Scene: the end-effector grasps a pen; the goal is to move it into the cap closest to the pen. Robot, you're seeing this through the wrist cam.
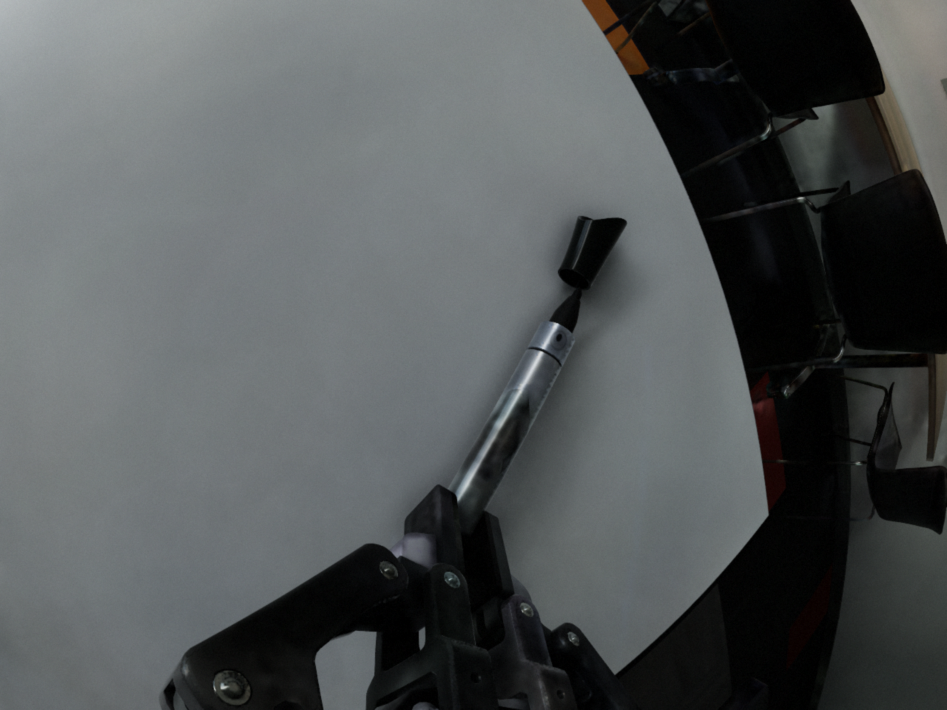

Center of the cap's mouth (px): (574, 279)
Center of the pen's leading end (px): (580, 288)
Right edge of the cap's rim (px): (588, 286)
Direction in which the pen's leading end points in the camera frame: [0.49, -0.82, 0.31]
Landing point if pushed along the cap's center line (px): (582, 283)
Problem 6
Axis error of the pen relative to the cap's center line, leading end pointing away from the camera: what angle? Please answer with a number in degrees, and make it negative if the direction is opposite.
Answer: 7
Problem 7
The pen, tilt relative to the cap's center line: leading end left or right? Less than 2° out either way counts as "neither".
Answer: neither
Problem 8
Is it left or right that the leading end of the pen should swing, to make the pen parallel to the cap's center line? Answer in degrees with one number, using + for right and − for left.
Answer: 1
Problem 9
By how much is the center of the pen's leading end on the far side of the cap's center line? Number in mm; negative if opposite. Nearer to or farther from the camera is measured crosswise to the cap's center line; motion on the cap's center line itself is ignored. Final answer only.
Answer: 0
